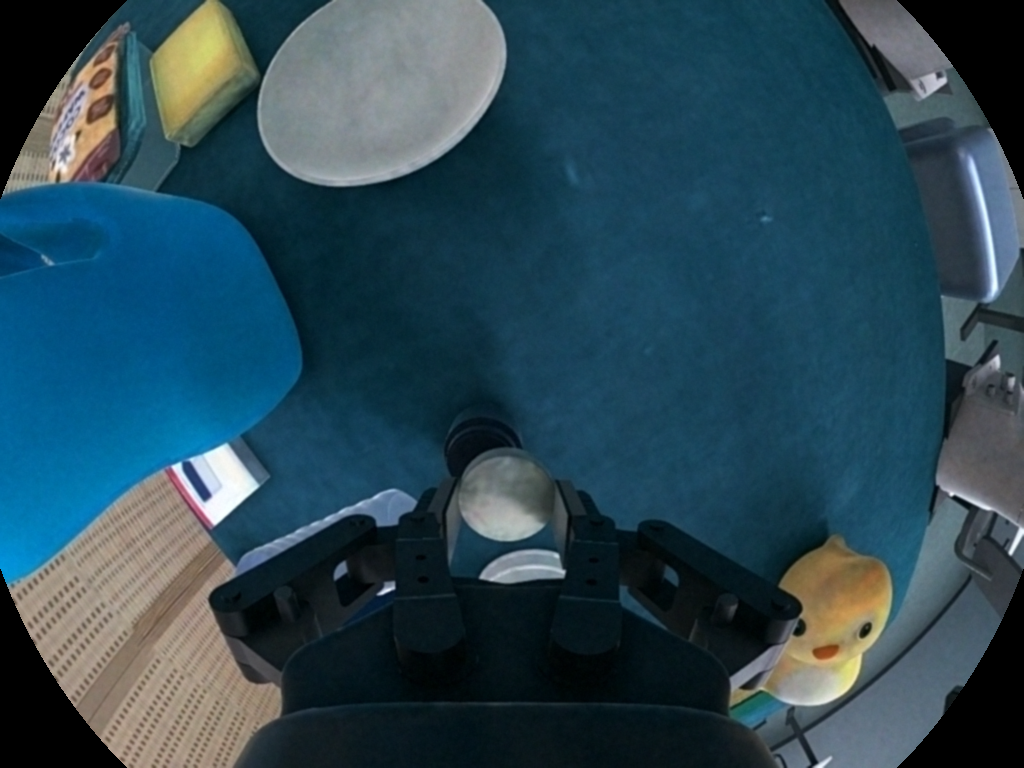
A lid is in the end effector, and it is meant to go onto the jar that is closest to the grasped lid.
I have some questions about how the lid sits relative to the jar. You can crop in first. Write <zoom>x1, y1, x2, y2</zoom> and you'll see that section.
<zoom>400, 380, 610, 590</zoom>
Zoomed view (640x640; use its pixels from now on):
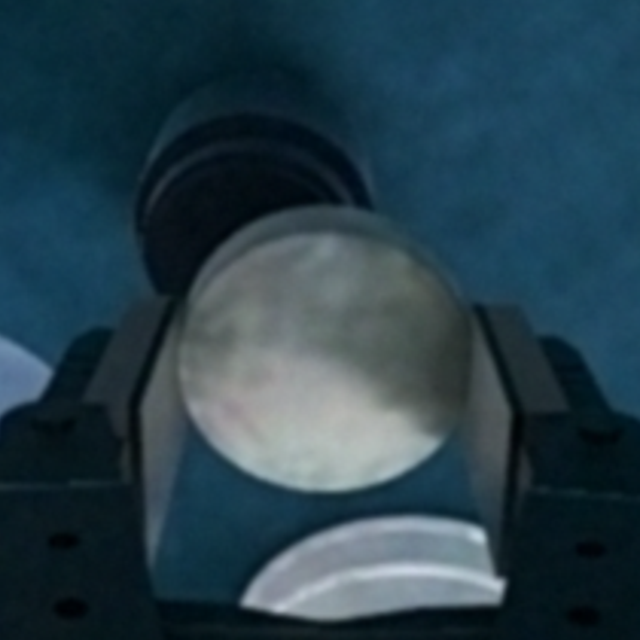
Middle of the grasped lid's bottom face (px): (326, 336)
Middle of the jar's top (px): (249, 258)
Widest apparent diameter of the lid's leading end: 283 px
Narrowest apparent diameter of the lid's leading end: 249 px
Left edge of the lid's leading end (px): (184, 324)
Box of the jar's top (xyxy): [141, 158, 358, 350]
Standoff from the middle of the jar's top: 20.1 mm
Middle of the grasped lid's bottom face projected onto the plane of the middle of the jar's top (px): (326, 270)
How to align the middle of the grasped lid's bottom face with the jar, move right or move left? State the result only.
Left
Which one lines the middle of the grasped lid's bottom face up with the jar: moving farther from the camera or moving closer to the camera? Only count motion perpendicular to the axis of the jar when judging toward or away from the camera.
Closer
